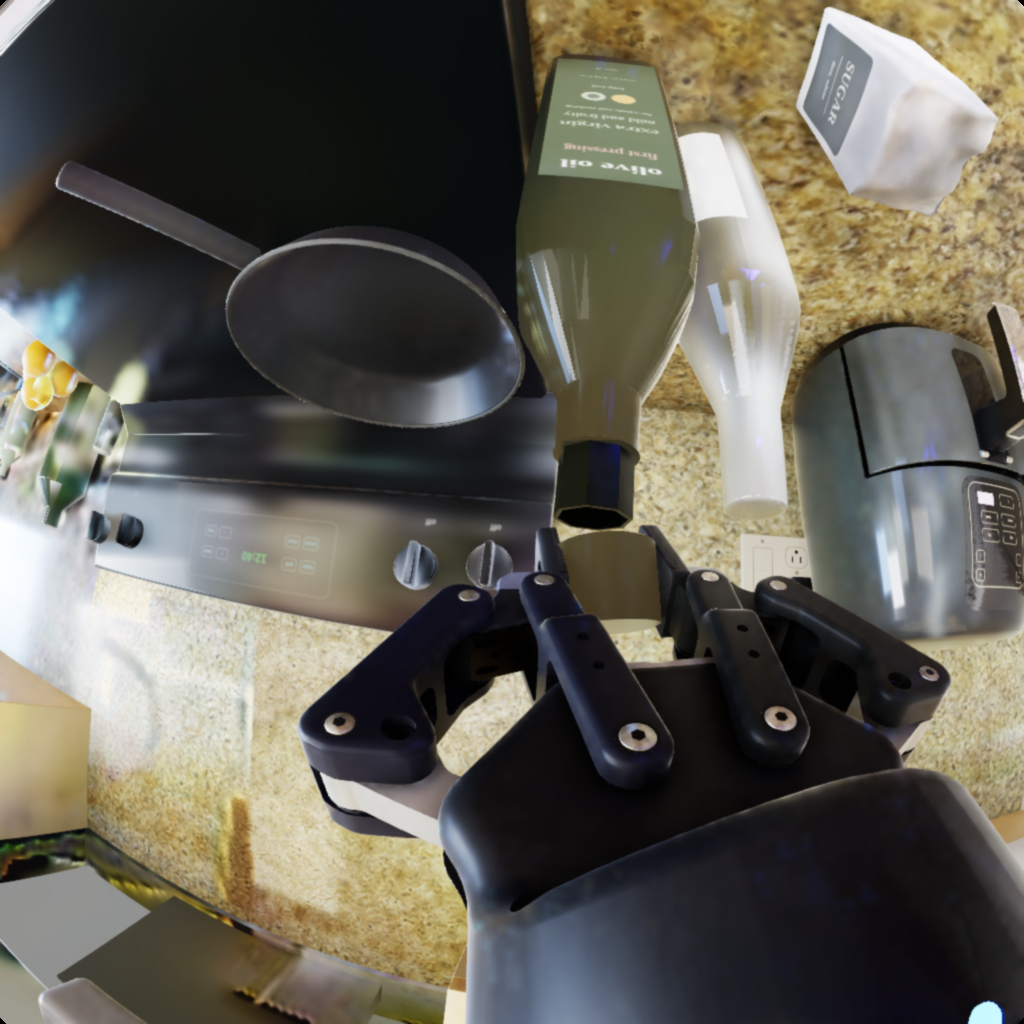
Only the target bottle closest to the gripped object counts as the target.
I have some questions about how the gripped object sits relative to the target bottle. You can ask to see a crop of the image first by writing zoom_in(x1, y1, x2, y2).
zoom_in(470, 430, 690, 650)
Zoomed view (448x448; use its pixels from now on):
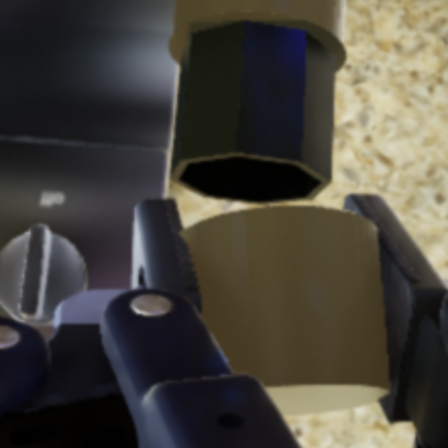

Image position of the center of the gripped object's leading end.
x=273, y=238

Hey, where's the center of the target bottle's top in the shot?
x=249, y=180

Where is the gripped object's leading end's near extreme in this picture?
x=277, y=203

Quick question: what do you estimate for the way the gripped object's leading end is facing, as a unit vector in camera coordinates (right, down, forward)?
[-0.01, -0.93, 0.37]

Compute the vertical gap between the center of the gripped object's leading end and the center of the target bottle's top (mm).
10.7

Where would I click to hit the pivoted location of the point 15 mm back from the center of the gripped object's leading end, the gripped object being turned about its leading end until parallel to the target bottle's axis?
x=266, y=334

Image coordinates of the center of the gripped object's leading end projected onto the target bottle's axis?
x=244, y=244

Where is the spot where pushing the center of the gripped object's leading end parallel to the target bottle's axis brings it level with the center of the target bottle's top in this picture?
x=278, y=172

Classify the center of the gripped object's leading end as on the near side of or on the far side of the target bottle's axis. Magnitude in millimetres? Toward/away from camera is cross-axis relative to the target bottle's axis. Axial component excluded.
5.3 mm to the near side

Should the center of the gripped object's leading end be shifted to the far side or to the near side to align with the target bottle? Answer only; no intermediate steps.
far side

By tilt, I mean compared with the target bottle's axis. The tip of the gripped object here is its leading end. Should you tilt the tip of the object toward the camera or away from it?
toward

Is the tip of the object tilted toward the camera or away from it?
away

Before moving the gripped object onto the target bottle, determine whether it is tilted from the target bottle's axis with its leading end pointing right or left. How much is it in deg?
7.5° left
